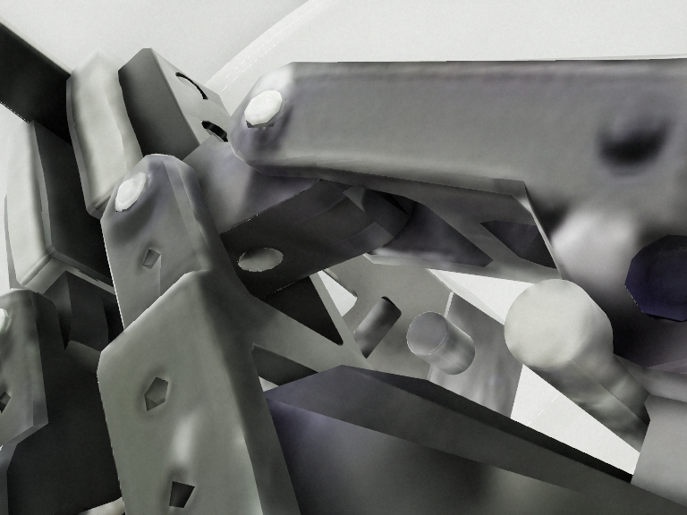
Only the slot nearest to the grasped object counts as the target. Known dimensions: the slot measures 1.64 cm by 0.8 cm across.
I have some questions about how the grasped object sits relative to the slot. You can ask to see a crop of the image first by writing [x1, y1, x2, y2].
[270, 240, 430, 400]
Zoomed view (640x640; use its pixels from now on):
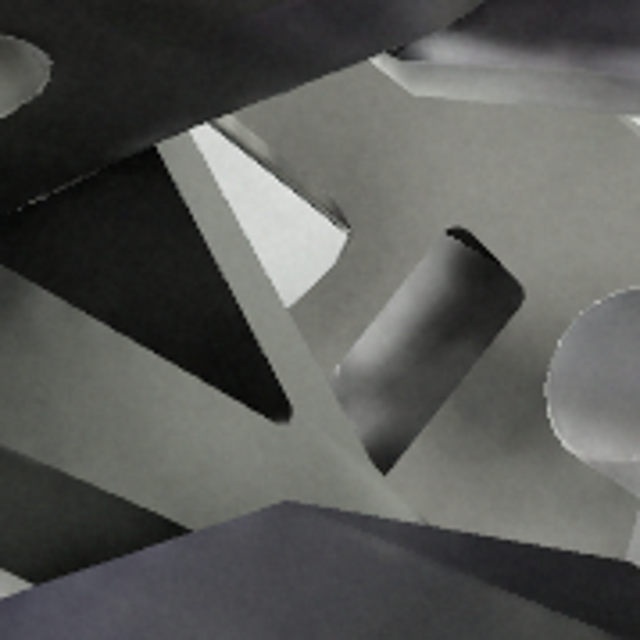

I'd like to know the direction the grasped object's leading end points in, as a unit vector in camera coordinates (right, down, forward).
[0.61, 0.50, 0.61]

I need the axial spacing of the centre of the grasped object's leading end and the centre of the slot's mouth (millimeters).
7 mm

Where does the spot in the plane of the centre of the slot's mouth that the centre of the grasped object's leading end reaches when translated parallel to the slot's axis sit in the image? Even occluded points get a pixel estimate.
(356, 329)

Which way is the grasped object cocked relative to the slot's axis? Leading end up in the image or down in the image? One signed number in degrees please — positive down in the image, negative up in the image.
7

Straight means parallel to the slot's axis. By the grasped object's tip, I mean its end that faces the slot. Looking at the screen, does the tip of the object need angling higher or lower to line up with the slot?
Higher

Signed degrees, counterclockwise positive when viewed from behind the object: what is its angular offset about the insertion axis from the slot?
-9

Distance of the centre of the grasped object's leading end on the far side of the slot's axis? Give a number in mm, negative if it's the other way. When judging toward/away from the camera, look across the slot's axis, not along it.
4

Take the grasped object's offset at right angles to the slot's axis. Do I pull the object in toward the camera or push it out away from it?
Pull it in toward the camera, 4 mm.

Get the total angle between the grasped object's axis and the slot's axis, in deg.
7 deg
